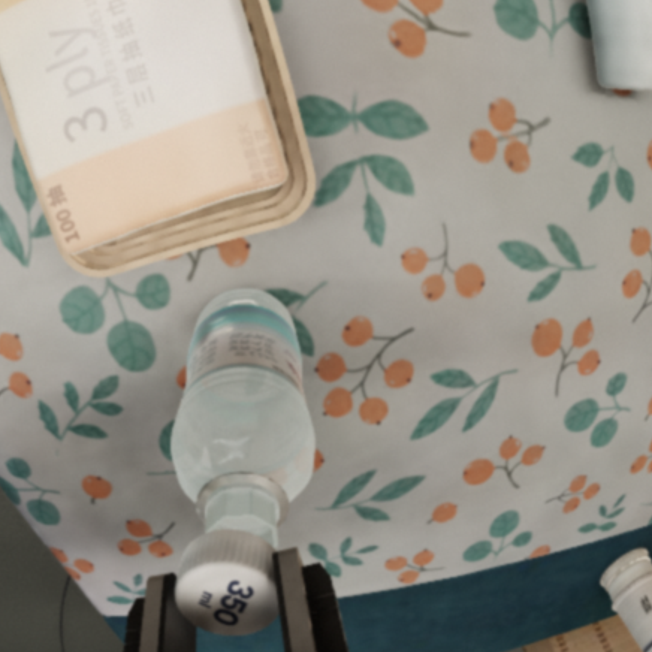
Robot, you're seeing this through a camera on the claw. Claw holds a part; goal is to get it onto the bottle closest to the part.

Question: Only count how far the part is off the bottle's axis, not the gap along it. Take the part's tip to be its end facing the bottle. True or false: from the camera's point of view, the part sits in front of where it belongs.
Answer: True
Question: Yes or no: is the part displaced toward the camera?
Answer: Yes
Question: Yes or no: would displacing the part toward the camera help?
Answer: No
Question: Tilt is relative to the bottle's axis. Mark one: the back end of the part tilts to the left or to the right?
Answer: left
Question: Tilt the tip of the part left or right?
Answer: Left
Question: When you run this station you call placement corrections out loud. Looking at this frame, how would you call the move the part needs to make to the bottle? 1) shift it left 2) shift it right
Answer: 2
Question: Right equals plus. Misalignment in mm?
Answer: -3 mm
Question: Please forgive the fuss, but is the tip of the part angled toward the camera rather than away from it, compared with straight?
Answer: No
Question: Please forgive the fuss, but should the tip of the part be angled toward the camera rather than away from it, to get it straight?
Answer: Yes
